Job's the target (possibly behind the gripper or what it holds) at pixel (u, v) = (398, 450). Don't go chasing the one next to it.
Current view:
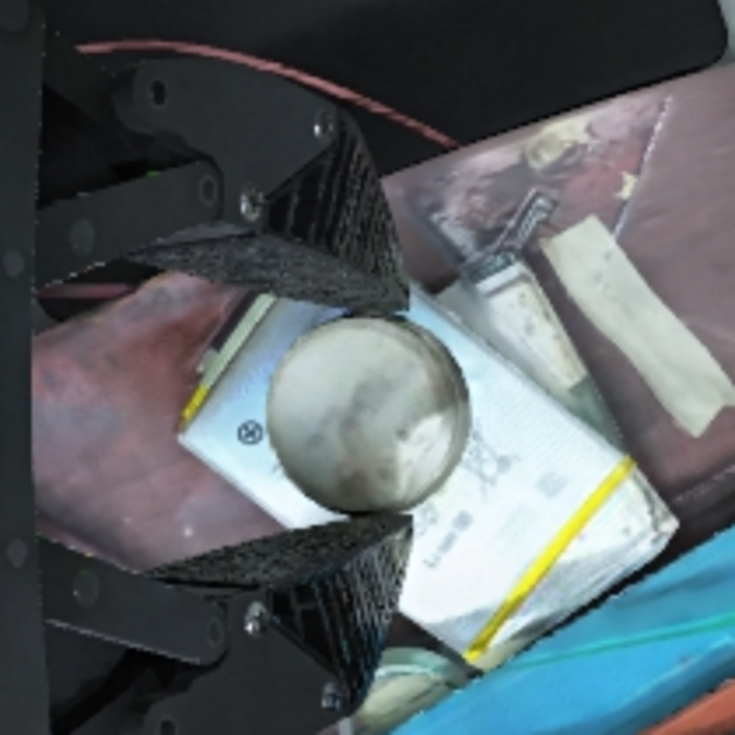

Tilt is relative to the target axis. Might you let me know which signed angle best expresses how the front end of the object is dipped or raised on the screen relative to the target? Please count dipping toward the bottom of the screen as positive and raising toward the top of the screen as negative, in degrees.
+13°
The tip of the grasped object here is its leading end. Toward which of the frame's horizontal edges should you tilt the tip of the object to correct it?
Toward the top edge
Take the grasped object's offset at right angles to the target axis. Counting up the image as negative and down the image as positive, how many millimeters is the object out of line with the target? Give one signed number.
-14.7 mm
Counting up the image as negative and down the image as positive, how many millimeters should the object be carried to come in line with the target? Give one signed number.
+14.7 mm
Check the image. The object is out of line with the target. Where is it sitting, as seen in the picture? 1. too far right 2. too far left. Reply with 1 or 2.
2
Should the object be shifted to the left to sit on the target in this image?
No
